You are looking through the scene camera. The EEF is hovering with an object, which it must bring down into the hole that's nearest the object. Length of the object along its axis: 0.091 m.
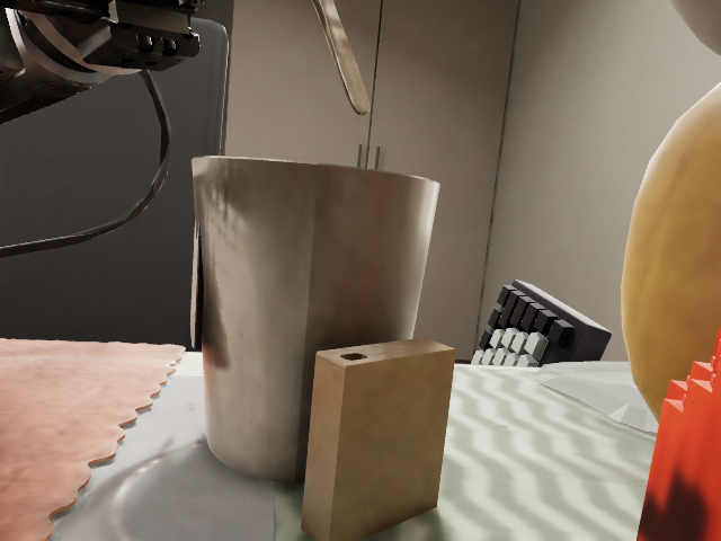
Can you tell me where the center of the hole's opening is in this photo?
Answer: (353, 356)
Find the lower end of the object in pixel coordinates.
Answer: (363, 113)
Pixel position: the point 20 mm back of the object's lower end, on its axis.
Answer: (339, 45)
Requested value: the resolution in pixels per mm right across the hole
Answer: 3.6
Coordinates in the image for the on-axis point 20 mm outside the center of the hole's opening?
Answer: (360, 285)
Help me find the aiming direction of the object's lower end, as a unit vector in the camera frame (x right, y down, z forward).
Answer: [0.33, 0.94, -0.11]
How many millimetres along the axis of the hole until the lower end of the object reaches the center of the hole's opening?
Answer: 65.4 mm
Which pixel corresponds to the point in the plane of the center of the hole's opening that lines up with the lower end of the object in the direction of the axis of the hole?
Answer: (341, 354)
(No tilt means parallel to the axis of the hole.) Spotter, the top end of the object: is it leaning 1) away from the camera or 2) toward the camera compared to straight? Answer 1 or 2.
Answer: 1
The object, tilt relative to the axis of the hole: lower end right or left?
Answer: right
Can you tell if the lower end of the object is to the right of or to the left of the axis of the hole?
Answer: left
